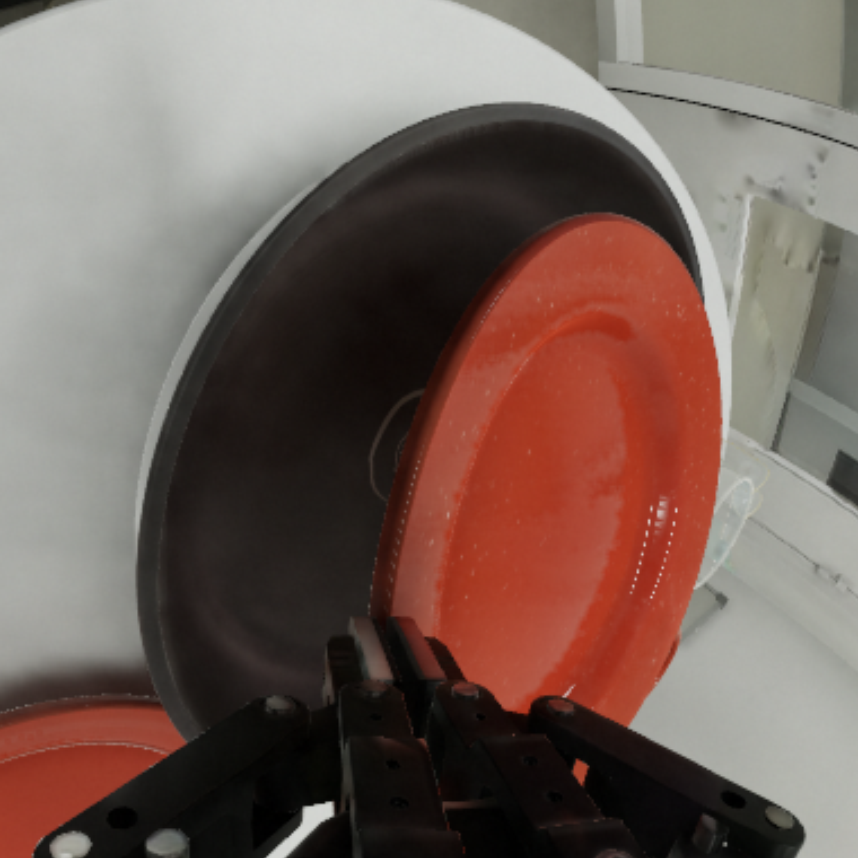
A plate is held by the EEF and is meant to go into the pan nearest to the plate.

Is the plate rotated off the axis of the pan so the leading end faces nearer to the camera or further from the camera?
further
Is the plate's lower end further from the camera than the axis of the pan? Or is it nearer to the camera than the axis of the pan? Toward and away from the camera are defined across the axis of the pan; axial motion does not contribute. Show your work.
Leading end at [560, 542], pan at [509, 509]
Gap along the axis ≈ 20.3 mm
Pushed straight in, it lands at [524, 518]
Its miss has a component of 18.2 px further from the camera
Scale that way ≈ 1.21 px/mm
Offset = 18.2 / 1.21 = 15.0 mm
=> further
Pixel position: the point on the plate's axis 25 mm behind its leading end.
[613, 561]
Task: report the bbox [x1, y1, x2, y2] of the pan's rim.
[159, 121, 697, 787]
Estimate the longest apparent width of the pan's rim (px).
722 px
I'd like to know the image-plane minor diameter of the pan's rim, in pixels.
457 px
